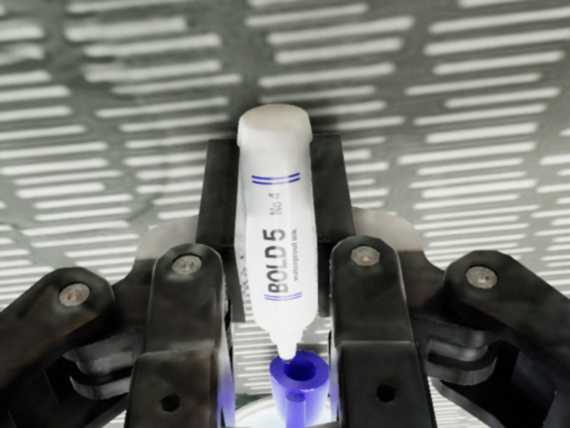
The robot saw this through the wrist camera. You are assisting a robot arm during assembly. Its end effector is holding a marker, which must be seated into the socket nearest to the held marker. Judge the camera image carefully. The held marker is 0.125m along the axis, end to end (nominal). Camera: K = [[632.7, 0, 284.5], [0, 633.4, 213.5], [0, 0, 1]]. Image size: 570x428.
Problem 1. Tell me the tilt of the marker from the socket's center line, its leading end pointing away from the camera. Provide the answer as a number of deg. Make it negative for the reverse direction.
+2
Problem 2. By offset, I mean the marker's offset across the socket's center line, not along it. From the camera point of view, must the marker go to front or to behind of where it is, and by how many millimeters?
To front, 3 mm
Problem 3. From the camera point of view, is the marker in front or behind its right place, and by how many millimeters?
Behind, 3 mm
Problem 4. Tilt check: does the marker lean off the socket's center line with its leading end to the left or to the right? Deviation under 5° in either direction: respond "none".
none
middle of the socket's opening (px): x=299, y=369
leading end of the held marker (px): x=287, y=362
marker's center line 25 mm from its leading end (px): x=285, y=331
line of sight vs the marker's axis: 24°
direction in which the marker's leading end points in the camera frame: [0.03, 0.61, 0.79]
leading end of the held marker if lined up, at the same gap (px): x=299, y=368
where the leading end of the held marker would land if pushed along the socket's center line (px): x=287, y=363
